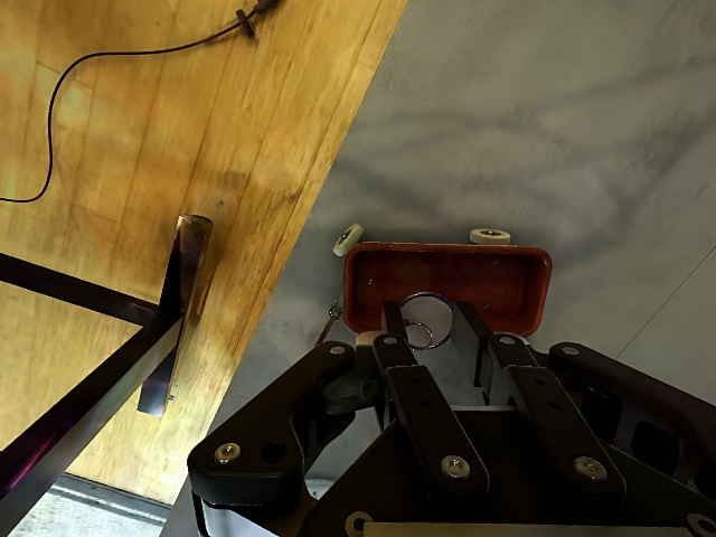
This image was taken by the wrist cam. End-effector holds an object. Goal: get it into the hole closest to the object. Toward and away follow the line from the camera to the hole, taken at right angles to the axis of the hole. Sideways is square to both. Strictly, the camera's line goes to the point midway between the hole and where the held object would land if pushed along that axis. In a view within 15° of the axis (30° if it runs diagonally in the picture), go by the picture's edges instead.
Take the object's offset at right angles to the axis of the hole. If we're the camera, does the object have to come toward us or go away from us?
toward us
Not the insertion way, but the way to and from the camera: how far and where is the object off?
2.8 mm too far from the camera
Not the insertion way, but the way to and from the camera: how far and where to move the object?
2.8 mm closer to the camera
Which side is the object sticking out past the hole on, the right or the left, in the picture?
left
